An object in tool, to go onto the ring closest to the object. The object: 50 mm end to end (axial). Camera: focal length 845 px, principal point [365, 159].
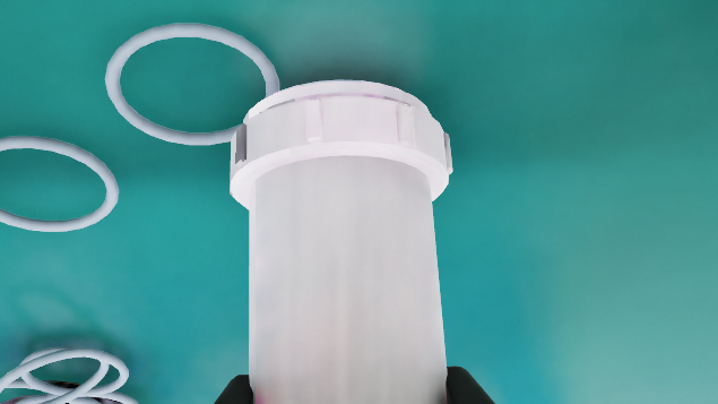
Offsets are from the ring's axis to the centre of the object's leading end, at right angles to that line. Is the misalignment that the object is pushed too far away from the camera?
Yes
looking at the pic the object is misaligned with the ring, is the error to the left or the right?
to the right
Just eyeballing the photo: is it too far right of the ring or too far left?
It's too far right.
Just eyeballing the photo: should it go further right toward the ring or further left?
It should go further left.
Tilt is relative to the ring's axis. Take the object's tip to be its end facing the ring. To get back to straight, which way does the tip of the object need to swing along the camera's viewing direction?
Away from the camera
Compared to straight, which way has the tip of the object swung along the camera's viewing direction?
Toward the camera
